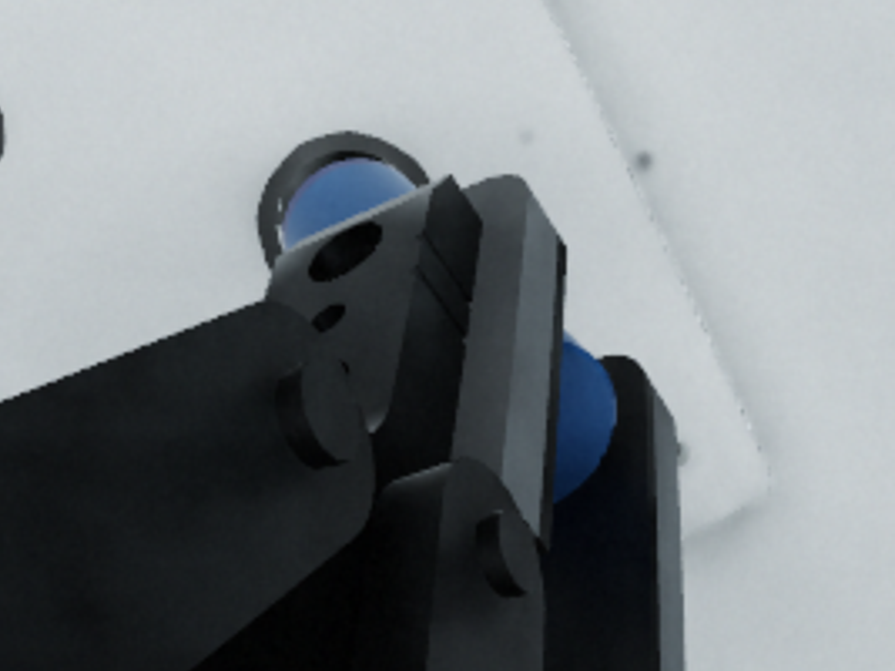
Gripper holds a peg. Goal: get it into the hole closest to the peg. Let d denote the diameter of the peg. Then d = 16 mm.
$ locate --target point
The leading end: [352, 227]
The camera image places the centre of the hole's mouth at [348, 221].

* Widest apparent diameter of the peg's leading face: 145 px
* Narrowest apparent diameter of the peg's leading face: 131 px
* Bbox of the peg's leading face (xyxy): [281, 157, 420, 294]
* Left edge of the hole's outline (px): [276, 222]
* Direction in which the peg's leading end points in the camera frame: [-0.29, -0.36, 0.88]
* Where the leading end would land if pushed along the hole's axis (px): [349, 220]
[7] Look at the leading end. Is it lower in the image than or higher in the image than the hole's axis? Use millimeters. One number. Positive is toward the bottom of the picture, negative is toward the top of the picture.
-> -0.2
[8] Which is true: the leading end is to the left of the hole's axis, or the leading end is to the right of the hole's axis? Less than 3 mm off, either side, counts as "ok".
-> ok
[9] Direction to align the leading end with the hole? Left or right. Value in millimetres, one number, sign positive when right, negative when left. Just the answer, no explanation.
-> -0.2
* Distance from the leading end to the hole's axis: 0.3 mm
